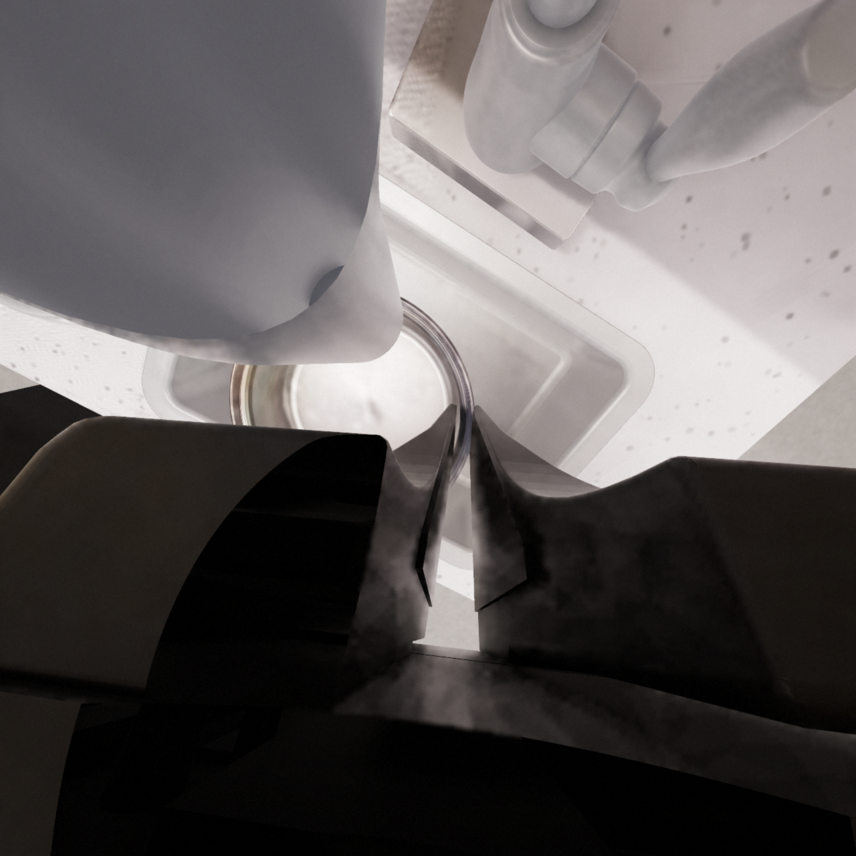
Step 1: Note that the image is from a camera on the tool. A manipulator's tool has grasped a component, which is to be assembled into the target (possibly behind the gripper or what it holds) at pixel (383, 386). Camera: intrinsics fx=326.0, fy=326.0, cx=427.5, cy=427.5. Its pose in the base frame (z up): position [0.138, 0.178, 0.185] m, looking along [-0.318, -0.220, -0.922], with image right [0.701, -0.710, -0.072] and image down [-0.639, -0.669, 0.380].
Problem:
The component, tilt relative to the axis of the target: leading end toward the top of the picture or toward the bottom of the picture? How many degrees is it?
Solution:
down, 8.1°
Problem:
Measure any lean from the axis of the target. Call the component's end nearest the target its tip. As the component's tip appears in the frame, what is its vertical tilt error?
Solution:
Tip tilted down
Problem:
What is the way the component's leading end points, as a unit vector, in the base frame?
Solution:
[-0.08, -0.12, -0.99]
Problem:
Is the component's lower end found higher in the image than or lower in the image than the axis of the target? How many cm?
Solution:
higher, 0.06 cm
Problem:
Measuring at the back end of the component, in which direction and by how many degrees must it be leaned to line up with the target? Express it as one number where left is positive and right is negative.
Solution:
-1.8°
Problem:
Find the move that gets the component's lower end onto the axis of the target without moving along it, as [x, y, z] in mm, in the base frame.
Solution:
[-0.4, -0.5, 0.0]
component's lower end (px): (369, 404)
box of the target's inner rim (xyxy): [159, 106, 642, 561]
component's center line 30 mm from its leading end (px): (348, 417)
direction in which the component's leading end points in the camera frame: [0.10, -0.24, 0.96]
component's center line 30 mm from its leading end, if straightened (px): (351, 427)
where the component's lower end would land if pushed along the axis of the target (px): (383, 385)
